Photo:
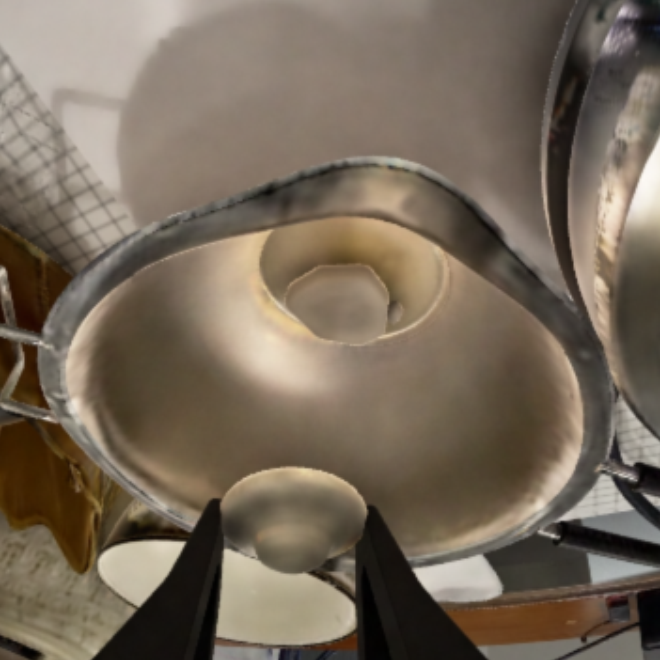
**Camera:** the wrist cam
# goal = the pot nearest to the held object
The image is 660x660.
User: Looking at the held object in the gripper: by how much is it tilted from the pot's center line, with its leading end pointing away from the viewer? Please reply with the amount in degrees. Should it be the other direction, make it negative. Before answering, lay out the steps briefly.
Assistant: If it were straight, the held object would be seen about 62° from end-on
It's seen about 55° from end-on
Its back end leans 62 - 55 = 7° toward the viewer, so its leading end points away from the viewer
So: 7
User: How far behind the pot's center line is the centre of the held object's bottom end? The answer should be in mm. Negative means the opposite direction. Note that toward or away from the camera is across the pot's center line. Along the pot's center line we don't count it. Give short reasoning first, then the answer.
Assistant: Leading end at (293, 507), pot at (322, 447)
Gap along the axis ≈ 3.9 mm
Pushed straight in, it lands at (295, 494)
Its miss has a component of 50.3 px away from the viewer
Scale that way ≈ 2.24 px/mm
Offset = 50.3 / 2.24 = 22.5 mm
So: 22.5
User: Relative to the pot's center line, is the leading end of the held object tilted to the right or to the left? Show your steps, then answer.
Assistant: Leading end at (293, 507)
10 mm back along its center line: (292, 542)
If it were straight, that would be at (285, 543)
The difference has a component of 6.1 px to the right
At about 4.23 px/mm, that's 6.1 / 4.23 = 1.4 mm
Its back end leans asin(1.4 / 10) = 8° that way, so its leading end points to the left
So: Left
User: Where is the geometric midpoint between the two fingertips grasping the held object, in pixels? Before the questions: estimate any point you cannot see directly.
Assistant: (291, 517)
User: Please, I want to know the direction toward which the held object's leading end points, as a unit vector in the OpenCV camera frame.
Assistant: [0.04, -0.68, 0.74]
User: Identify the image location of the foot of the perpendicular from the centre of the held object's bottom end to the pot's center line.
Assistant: (320, 462)
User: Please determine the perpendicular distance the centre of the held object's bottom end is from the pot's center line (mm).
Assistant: 22.8
